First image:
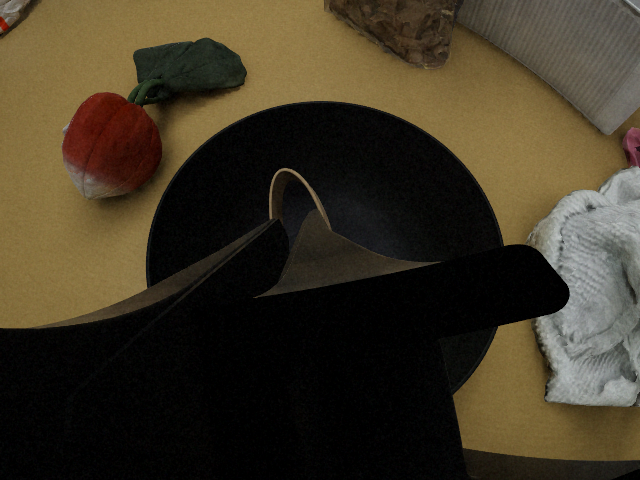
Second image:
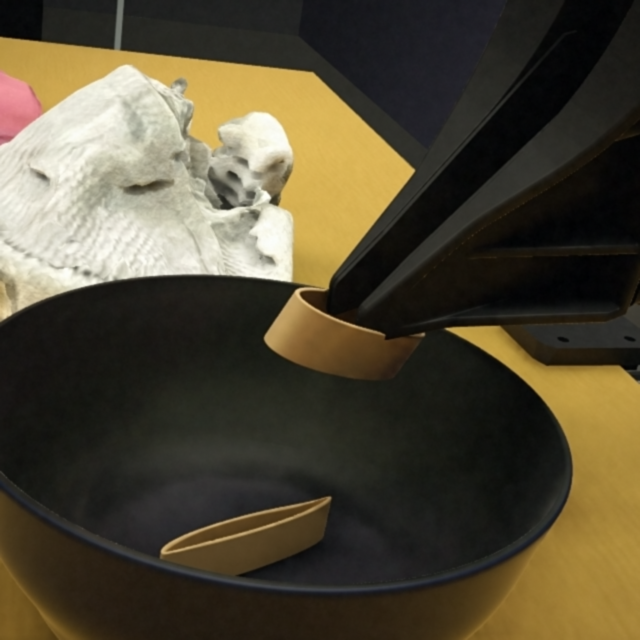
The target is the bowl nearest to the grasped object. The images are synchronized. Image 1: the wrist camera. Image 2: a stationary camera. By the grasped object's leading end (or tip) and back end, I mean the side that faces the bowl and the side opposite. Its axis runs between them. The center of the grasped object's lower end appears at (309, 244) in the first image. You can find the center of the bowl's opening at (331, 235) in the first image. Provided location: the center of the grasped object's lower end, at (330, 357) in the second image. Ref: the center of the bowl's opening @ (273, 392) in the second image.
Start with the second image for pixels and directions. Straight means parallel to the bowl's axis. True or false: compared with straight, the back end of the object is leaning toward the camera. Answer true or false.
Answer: false
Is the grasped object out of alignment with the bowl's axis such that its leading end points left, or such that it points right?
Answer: Left
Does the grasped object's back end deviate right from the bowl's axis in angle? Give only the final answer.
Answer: Yes
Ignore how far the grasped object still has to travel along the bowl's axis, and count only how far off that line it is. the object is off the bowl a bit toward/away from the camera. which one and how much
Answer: toward, 3.0 mm
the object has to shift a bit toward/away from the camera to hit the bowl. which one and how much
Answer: away, 3.0 mm
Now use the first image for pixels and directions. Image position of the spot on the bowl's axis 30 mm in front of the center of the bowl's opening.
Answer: (337, 200)
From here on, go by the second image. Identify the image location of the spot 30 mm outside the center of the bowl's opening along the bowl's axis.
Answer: (288, 295)
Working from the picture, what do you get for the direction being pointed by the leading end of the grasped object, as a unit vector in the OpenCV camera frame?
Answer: [-0.54, 0.78, 0.31]
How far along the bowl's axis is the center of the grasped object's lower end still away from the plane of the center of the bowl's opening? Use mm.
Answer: 15.1 mm
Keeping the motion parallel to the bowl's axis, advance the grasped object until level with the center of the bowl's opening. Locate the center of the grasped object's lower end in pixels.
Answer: (321, 405)
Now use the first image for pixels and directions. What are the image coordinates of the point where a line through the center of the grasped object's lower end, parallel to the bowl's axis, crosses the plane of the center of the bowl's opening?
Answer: (309, 258)
